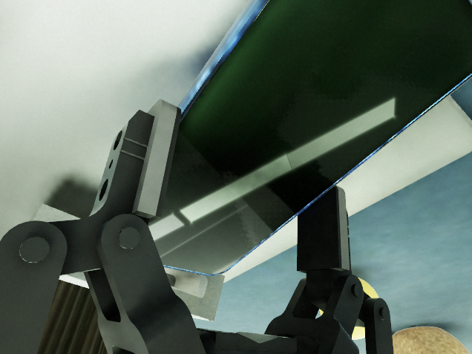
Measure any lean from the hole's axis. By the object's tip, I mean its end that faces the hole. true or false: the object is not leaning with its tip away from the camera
true
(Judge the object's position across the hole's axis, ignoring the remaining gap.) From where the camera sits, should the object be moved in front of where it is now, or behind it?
in front
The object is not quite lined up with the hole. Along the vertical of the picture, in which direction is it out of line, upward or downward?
Upward
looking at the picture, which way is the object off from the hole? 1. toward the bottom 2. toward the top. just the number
2
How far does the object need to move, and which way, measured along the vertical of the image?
1 mm toward the bottom
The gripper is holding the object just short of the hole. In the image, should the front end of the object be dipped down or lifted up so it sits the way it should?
up
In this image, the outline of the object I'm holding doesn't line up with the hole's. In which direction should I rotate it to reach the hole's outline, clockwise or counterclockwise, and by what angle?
Clockwise, 9°.
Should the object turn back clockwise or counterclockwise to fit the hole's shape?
clockwise
